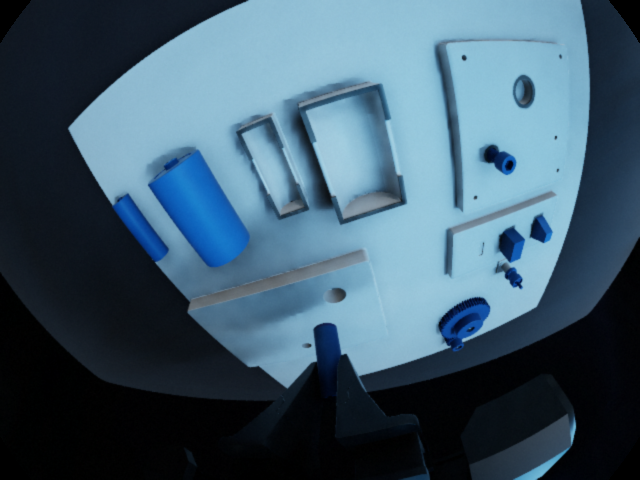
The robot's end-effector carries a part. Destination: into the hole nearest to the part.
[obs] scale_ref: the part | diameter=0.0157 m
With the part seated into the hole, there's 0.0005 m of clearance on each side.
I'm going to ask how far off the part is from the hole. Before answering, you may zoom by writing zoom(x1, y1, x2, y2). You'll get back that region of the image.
zoom(210, 250, 400, 440)
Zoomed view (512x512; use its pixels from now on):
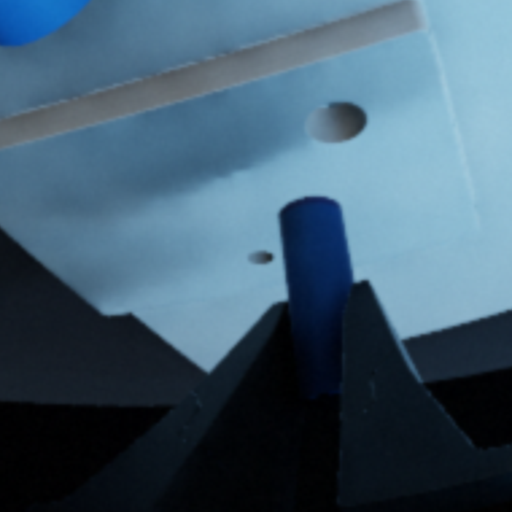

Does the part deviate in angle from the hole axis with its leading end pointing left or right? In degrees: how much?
1 degree left

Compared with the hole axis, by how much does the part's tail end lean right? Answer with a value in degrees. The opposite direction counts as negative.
1

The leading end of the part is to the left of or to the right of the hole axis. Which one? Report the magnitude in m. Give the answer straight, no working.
0.0099 m left

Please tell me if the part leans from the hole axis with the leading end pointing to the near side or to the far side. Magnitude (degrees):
4 degrees to the near side

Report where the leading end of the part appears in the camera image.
(309, 211)

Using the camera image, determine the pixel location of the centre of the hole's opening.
(336, 123)

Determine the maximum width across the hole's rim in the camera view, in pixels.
62

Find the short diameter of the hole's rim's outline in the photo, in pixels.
40

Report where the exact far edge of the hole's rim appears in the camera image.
(338, 143)

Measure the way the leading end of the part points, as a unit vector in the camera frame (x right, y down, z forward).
[-0.11, -0.65, 0.76]

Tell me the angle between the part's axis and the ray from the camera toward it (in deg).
60

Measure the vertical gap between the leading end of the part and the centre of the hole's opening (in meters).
0.0263

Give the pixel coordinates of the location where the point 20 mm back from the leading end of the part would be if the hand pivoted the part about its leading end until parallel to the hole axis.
(318, 281)

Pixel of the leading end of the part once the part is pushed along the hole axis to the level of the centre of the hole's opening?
(300, 131)
